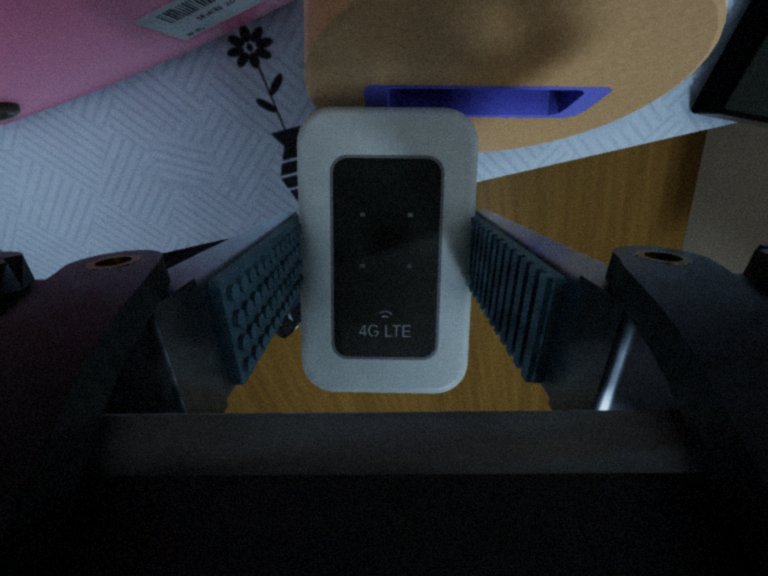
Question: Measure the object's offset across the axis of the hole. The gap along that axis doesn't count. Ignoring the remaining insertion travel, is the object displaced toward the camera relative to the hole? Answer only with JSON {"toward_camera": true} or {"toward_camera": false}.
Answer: {"toward_camera": true}

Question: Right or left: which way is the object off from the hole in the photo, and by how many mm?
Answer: Left, 28.9 mm
